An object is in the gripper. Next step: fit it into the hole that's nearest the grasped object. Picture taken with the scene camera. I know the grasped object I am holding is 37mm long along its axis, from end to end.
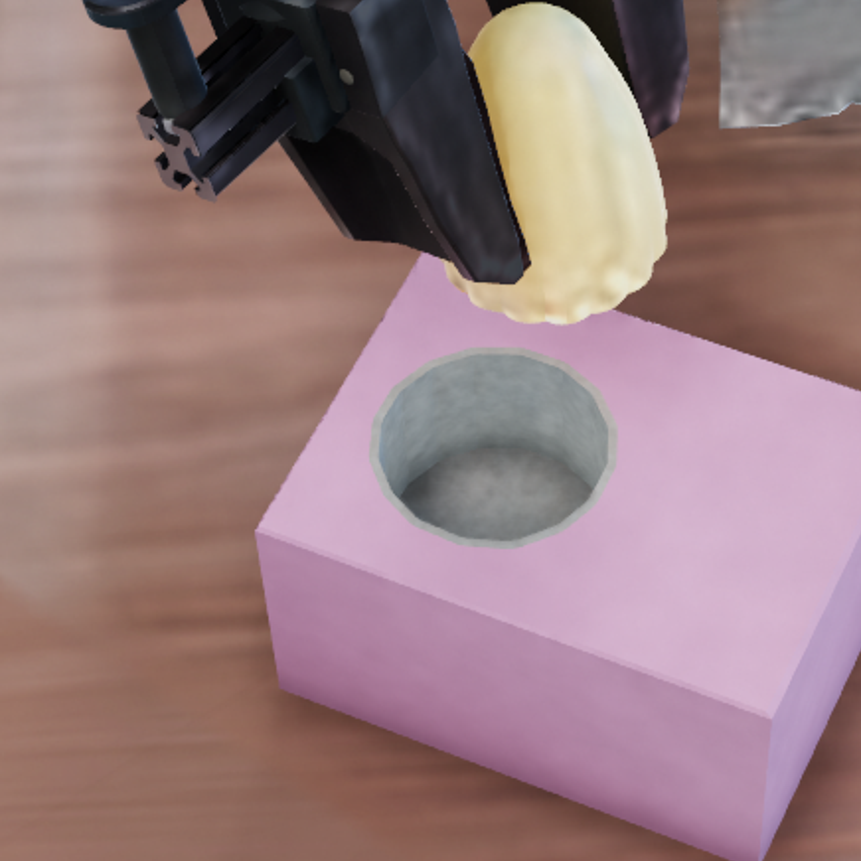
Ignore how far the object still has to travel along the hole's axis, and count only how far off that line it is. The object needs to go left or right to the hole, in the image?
Left

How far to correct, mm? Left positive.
9 mm

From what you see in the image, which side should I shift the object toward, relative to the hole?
The left

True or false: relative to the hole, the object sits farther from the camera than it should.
True

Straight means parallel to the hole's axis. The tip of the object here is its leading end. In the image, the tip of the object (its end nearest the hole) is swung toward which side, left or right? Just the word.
right

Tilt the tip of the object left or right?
Left

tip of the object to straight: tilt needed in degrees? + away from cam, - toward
+3.9°

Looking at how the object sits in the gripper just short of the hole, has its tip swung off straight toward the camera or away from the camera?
Its tip has swung 3.9° toward the camera.

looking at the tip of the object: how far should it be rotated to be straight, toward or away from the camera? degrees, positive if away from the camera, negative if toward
+3.9°
